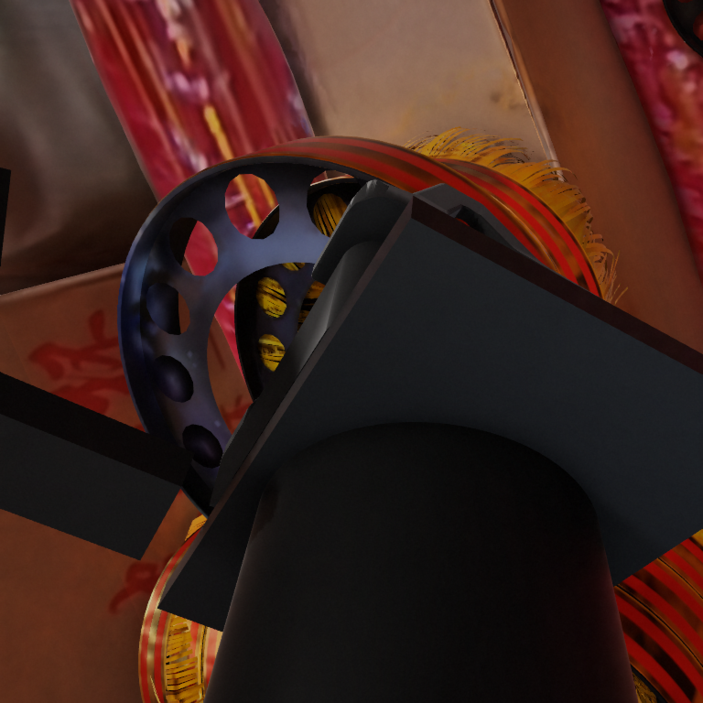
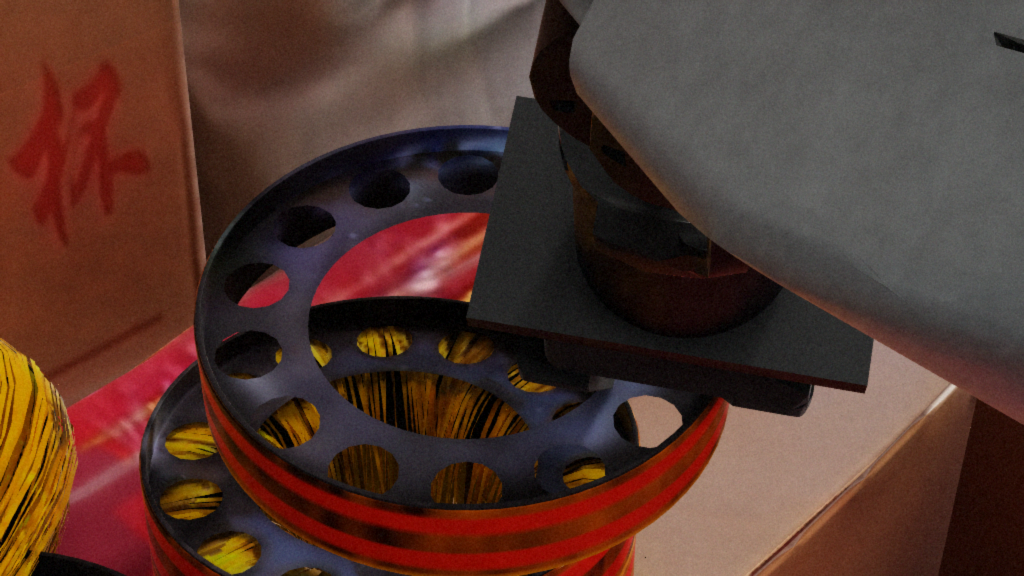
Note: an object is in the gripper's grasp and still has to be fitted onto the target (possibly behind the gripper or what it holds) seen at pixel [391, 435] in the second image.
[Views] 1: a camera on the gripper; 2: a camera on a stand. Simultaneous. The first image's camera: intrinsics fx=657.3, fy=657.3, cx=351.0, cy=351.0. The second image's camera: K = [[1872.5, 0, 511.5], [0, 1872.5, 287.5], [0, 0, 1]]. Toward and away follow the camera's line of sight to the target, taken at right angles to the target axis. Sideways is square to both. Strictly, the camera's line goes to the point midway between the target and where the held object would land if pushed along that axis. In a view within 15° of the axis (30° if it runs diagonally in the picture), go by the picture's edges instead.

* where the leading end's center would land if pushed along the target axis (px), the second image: (468, 457)

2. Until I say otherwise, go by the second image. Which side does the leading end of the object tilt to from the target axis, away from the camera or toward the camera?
away

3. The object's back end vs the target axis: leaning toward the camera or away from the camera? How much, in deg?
10 deg toward
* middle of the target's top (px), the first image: (367, 372)
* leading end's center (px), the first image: (354, 372)

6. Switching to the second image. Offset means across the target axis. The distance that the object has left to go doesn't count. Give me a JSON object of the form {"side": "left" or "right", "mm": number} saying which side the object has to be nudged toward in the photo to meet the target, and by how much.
{"side": "left", "mm": 25.4}

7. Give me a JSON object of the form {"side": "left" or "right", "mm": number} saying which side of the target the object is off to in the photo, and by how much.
{"side": "right", "mm": 25.4}

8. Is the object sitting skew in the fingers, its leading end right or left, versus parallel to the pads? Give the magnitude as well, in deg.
2 deg right
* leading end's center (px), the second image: (467, 368)
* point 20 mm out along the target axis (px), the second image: (389, 387)

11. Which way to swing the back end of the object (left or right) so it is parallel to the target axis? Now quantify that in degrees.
0 deg
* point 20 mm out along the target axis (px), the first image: (339, 390)

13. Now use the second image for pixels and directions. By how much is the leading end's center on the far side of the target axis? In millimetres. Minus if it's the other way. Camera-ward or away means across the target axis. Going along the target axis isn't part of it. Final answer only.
-12.7

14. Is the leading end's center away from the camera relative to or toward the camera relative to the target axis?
toward
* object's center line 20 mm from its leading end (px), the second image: (467, 324)
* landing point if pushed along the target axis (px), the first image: (408, 340)

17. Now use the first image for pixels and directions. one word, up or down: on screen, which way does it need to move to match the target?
down

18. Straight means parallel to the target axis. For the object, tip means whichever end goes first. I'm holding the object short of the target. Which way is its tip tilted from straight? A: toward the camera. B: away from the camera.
B

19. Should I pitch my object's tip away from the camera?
No.
